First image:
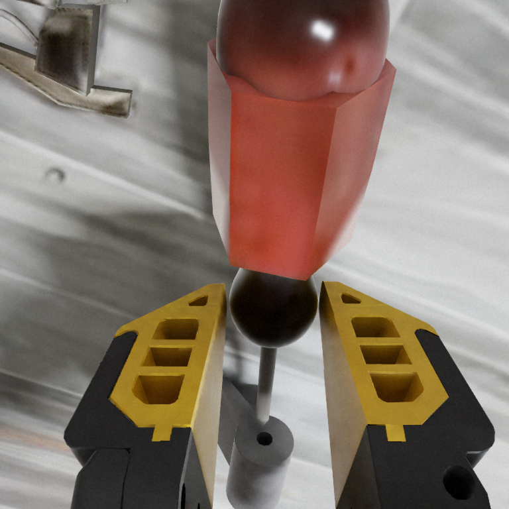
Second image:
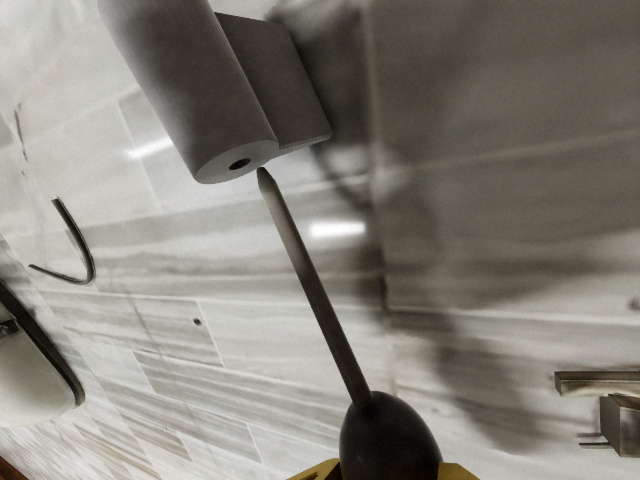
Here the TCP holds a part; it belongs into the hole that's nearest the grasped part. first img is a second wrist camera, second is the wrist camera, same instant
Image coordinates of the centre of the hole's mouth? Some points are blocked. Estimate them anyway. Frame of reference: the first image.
(264, 438)
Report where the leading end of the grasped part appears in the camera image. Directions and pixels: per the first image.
(261, 422)
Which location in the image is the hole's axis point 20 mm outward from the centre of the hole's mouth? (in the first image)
(270, 410)
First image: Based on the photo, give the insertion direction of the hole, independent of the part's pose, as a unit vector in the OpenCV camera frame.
[-0.13, 0.82, 0.56]
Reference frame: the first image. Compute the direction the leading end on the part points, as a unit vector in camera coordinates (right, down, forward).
[-0.04, 0.66, 0.75]
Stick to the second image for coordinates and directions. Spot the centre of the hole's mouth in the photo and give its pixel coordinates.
(240, 164)
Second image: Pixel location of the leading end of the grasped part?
(260, 169)
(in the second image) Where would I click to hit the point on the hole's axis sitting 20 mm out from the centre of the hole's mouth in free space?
(270, 220)
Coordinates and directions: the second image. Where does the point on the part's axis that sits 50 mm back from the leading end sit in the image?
(320, 305)
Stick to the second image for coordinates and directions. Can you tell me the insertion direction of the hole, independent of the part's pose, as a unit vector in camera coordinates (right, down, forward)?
[-0.44, -0.88, -0.17]
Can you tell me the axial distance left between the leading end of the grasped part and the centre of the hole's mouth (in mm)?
2.9 mm
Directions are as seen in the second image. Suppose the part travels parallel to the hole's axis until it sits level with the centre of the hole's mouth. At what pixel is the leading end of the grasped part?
(256, 161)
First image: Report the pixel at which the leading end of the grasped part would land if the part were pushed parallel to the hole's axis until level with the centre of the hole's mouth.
(260, 426)
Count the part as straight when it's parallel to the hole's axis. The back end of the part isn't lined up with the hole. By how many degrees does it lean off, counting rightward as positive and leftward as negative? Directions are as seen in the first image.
-2°
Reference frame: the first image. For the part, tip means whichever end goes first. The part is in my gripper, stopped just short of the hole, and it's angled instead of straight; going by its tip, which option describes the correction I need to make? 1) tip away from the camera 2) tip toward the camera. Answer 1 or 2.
2
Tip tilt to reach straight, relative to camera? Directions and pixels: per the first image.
16° toward the camera.
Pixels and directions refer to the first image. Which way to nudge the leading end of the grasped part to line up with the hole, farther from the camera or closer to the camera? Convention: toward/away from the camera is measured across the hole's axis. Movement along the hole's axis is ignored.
Closer
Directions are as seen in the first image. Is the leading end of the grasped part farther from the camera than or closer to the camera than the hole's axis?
Farther
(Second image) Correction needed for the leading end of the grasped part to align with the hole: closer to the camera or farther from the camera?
Closer
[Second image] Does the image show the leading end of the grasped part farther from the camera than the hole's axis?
Yes
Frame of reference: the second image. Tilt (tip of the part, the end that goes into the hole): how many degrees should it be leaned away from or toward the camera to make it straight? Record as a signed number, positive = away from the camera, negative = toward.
-15°
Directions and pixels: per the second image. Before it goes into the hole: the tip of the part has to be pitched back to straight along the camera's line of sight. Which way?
Toward the lens
